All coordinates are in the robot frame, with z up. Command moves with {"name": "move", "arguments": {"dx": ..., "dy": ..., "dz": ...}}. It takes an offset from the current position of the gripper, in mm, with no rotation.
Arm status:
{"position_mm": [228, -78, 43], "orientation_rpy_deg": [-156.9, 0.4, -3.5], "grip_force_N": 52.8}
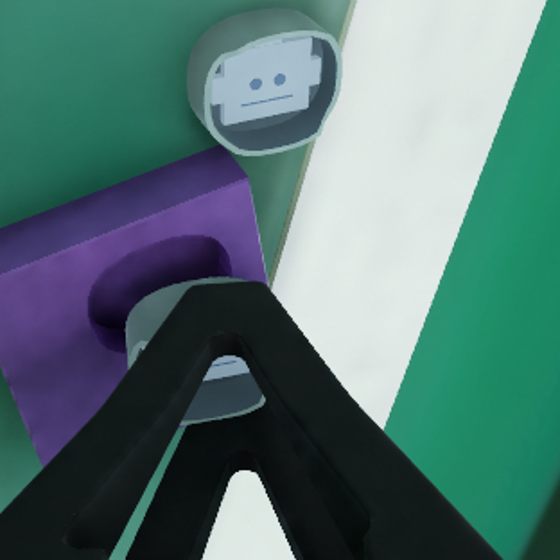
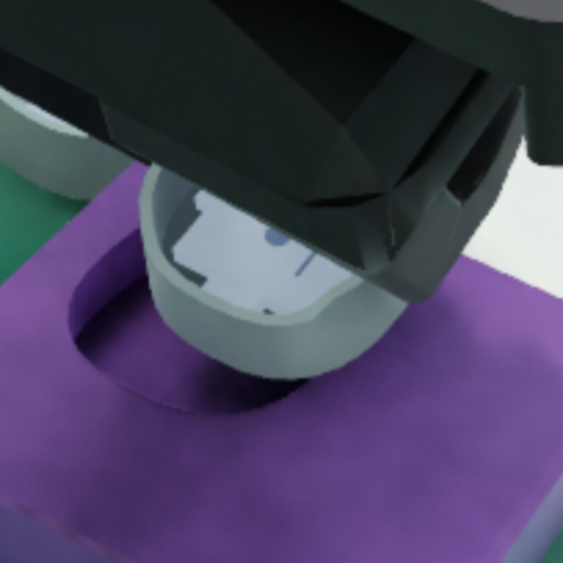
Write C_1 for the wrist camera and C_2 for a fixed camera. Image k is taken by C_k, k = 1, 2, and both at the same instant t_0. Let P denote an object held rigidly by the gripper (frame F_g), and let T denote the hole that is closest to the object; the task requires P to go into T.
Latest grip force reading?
52.8 N
